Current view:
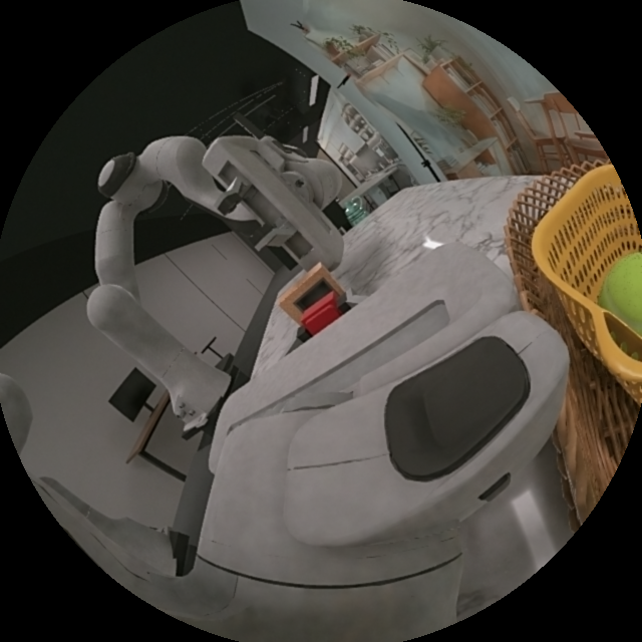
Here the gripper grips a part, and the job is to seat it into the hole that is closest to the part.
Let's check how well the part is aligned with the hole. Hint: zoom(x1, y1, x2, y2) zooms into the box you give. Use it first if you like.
zoom(290, 250, 400, 360)
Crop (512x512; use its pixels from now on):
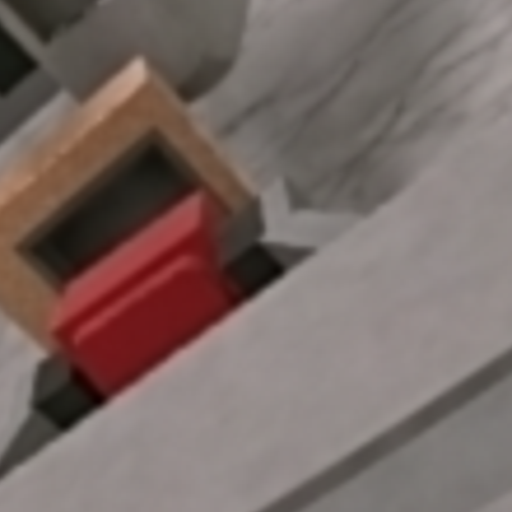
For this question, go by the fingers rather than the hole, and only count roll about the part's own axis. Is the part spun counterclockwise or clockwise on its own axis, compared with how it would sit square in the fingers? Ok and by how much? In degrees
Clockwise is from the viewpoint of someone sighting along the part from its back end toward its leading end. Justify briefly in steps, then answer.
Across its leading end, its midline runs from (133, 237) to (240, 366)
Square in the fingers, that would run from (130, 239) to (243, 364)
So it's rolled about 2° clockwise
Answer: 2° clockwise
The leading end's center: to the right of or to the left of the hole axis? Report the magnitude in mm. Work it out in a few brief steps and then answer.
Leading end at (188, 303), hole at (144, 253)
Gap along the axis ≈ 29.3 mm
Pushed straight in, it lands at (174, 243)
Its miss has a component of 30.8 px right
Scale that way ≈ 4.85 px/mm
Offset = 30.8 / 4.85 = 6.4 mm
Answer: 6.4 mm right
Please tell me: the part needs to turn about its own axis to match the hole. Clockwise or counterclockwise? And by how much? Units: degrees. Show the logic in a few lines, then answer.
Across its leading end, its midline runs from (133, 237) to (240, 366)
Matched to the hole, that would run from (130, 239) to (242, 364)
So it's rolled about 2° clockwise
Answer: 2° counterclockwise
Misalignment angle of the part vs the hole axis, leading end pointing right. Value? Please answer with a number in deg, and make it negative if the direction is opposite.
9
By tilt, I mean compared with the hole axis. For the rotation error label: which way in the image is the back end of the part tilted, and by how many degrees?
Left, 9°
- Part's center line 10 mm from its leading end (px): (184, 327)
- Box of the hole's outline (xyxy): [27, 141, 260, 357]
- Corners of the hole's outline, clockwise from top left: (27, 248), (153, 141), (260, 258), (137, 357)
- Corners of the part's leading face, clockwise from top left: (66, 286), (204, 186), (310, 320), (173, 409)
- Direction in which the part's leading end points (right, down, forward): [0.10, -0.44, 0.89]
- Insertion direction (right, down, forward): [-0.06, -0.44, 0.89]
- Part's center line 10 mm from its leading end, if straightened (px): (193, 327)
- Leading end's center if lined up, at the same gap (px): (154, 314)
